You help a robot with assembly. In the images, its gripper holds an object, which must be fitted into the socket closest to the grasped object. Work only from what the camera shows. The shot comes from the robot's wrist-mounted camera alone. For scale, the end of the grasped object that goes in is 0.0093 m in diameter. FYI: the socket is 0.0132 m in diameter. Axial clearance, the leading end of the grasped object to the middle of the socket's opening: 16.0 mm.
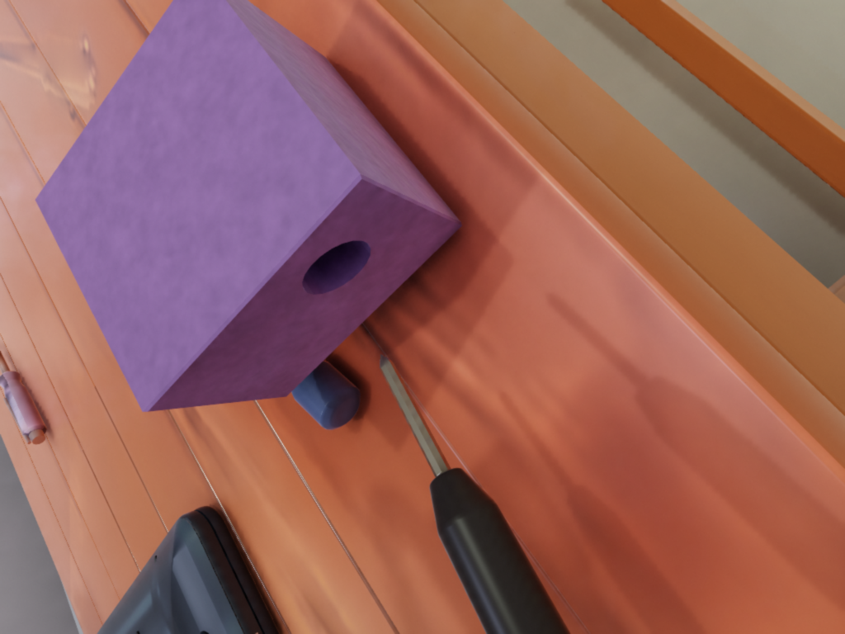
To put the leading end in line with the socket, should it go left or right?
right
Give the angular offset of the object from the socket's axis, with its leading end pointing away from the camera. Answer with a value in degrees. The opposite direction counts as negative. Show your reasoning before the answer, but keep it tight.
If it were straight, the object would be seen about 72° from end-on
It's seen about 63° from end-on
Its rear end leans 72 - 63 = 9° towards the camera, so its leading end points away from the camera
So: 9
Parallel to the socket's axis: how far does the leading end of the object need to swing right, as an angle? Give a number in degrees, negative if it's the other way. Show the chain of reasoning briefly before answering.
Leading end at (380, 353)
30 mm back along its center line: (470, 525)
If it were straight, that would be at (491, 515)
The difference has a component of 21.8 px left
At about 7.12 px/mm, that's 21.8 / 7.12 = 3.1 mm
Its rear end leans asin(3.1 / 30) = 6° that way, so its leading end points right
So: -6
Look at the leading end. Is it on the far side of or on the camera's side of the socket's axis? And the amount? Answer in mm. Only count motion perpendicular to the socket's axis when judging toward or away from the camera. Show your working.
Leading end at (380, 353), socket at (337, 268)
Gap along the axis ≈ 16.0 mm
Pushed straight in, it lands at (329, 280)
Its miss has a component of 5.3 px away from the camera
Scale that way ≈ 2.73 px/mm
Offset = 5.3 / 2.73 = 1.9 mm
So: far side, 1.9 mm
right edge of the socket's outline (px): (370, 246)
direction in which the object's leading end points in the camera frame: [-0.45, -0.76, 0.48]
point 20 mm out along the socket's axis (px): (403, 362)
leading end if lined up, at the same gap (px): (389, 342)
